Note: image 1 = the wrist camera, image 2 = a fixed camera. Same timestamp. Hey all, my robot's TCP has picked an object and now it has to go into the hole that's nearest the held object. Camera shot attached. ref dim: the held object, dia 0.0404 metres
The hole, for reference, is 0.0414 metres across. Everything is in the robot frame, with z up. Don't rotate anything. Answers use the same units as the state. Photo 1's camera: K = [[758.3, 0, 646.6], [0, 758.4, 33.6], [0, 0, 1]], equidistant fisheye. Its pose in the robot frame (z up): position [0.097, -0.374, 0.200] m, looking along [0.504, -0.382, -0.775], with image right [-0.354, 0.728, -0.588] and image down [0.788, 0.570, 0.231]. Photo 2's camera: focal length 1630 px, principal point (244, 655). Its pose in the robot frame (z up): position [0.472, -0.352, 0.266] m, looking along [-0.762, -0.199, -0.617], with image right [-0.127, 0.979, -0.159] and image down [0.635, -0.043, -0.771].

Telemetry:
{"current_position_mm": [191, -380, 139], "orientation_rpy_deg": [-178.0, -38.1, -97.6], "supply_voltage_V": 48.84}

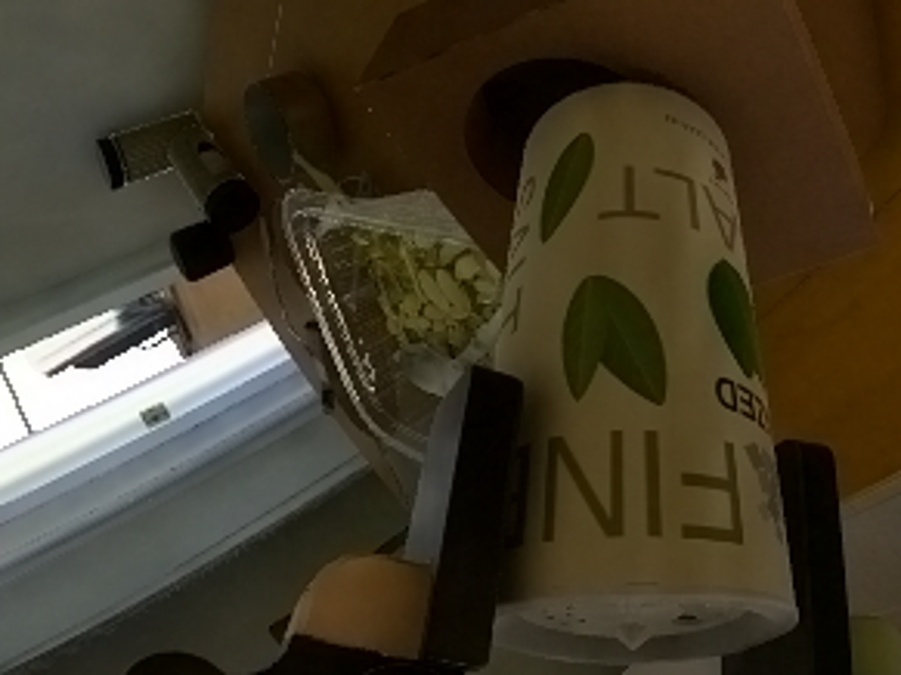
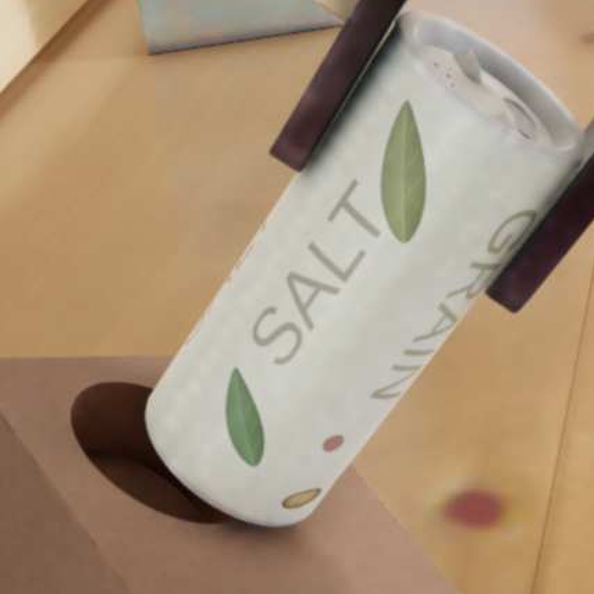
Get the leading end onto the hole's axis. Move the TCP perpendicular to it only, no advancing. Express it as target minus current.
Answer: [3, -10, 8]
